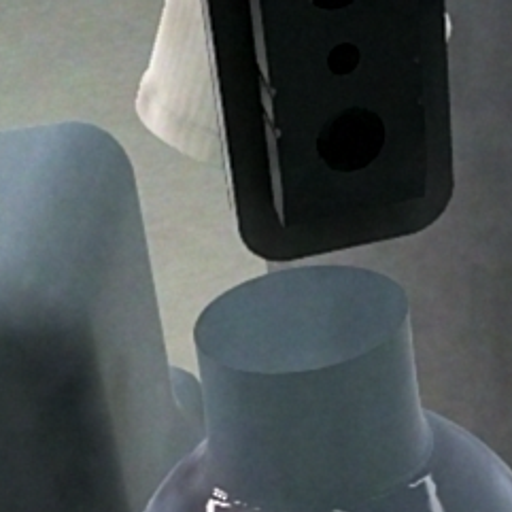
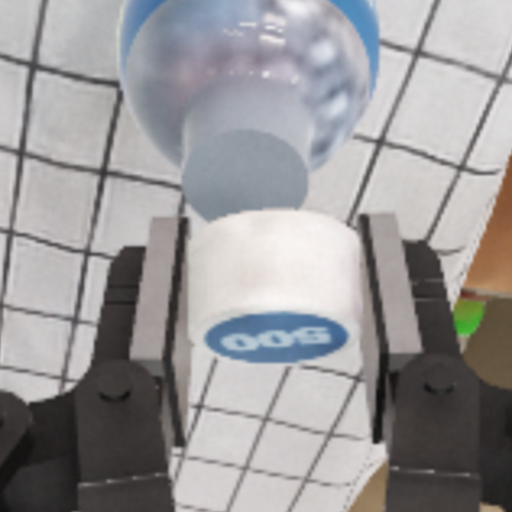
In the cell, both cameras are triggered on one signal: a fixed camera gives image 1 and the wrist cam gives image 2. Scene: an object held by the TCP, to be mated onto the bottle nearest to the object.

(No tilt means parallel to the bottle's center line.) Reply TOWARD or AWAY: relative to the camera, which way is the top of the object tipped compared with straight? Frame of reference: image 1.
AWAY
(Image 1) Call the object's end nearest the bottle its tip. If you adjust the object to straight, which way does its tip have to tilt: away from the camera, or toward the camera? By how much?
Away from the camera, 3 degrees
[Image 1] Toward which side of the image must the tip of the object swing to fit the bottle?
Right
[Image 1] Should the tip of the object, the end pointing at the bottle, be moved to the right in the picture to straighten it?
Yes
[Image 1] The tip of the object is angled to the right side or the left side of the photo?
It is angled to the left side.
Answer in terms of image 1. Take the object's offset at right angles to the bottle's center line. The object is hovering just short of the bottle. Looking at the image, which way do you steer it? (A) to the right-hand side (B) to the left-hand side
A
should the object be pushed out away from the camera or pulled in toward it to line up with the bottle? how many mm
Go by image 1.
pulled in toward the camera, 5.3 mm
